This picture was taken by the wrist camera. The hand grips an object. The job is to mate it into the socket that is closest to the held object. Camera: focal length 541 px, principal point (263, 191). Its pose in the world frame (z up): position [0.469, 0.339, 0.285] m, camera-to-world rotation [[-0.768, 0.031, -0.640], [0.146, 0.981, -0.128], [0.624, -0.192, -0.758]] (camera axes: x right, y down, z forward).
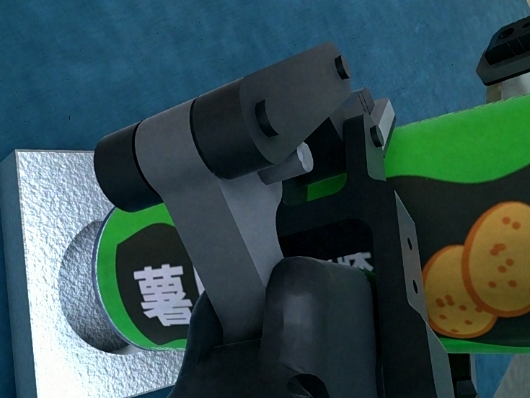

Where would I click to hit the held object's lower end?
(159, 268)

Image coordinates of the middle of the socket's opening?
(128, 281)

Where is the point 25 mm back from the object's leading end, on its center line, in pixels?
(202, 263)

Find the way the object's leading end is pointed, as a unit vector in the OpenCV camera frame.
[-0.79, 0.17, 0.59]

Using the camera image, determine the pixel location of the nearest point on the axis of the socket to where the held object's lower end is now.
(174, 274)

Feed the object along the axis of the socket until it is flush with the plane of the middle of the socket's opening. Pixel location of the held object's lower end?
(115, 276)

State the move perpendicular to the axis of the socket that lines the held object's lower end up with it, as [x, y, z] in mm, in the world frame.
[-6.6, 3.6, 0.0]

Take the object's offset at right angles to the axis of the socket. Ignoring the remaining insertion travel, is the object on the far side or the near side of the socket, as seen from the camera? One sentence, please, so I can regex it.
It is on the near side.

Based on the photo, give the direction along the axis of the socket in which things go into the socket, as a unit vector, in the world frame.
[0.00, 0.00, -1.00]

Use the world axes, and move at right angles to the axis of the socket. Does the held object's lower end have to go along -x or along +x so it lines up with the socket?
-x

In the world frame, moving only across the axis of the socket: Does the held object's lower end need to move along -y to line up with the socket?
no

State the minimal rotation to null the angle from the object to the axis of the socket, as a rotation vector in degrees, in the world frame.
[2, 13, 0]

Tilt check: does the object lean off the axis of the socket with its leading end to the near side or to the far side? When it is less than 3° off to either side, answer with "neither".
near side

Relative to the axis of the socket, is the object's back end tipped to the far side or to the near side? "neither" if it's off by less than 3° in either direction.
far side
